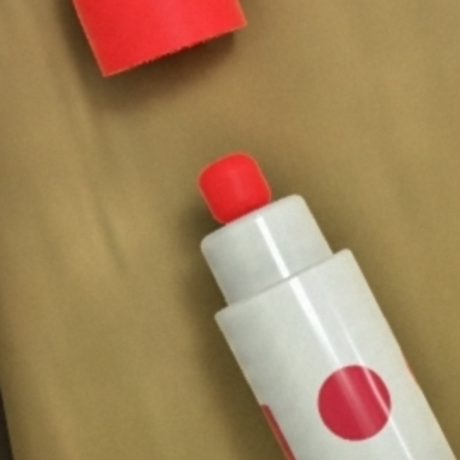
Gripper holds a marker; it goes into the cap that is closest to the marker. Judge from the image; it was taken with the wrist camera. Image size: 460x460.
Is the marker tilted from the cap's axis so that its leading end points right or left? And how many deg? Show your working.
Leading end at (220, 160)
30 mm back along its center line: (342, 399)
If it were straight, that would be at (318, 402)
The difference has a component of 22.6 px right
At about 8.77 px/mm, that's 22.6 / 8.77 = 2.6 mm
Its tail end leans asin(2.6 / 30) = 5° that way, so its leading end points left
Final answer: 5 degrees left
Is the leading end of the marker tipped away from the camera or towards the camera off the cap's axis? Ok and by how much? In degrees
9 degrees away
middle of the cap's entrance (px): (176, 50)
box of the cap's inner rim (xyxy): [120, 30, 230, 70]
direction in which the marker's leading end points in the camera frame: [-0.44, -0.89, -0.08]
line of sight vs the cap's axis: 89 degrees
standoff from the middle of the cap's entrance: 13.0 mm
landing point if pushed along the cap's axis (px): (174, 49)
